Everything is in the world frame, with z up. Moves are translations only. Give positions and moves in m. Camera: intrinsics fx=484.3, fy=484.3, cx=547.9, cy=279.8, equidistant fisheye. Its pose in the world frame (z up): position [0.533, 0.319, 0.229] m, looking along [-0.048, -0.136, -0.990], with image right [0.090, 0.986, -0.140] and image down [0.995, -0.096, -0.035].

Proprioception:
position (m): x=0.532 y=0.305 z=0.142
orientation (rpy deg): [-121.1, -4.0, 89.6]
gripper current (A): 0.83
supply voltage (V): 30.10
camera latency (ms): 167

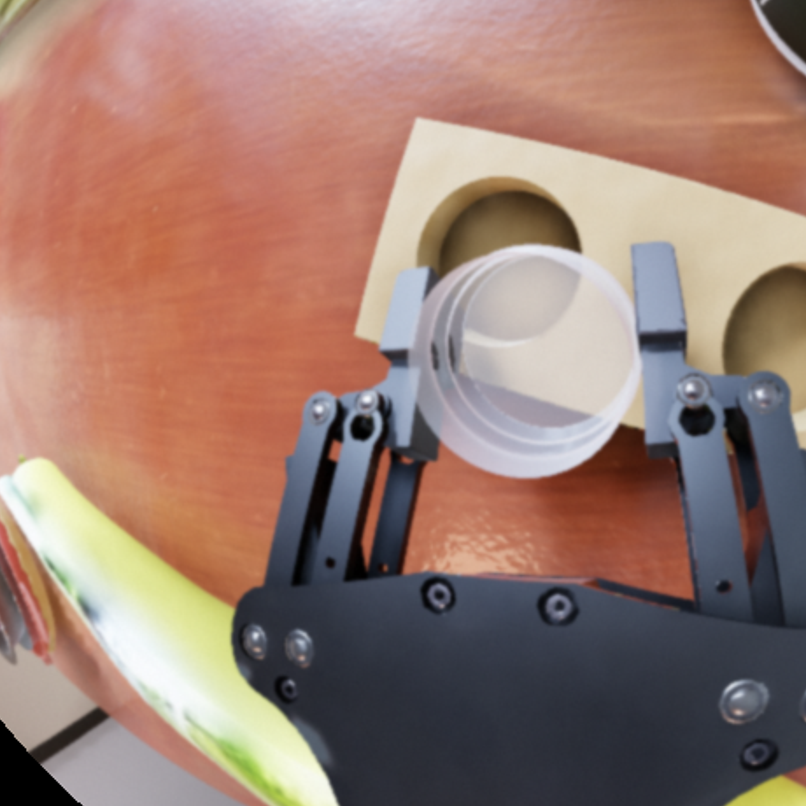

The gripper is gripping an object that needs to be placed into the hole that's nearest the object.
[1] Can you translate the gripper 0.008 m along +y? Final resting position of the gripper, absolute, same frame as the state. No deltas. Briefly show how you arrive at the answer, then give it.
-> Now at x=0.532 y=0.305 z=0.142
Move by x=0.000 y=0.008 z=0.000
x: 0.532 + 0.000 = 0.532
y: 0.305 + 0.008 = 0.313
z: 0.142 + 0.000 = 0.142
Final answer: x=0.532 y=0.313 z=0.142
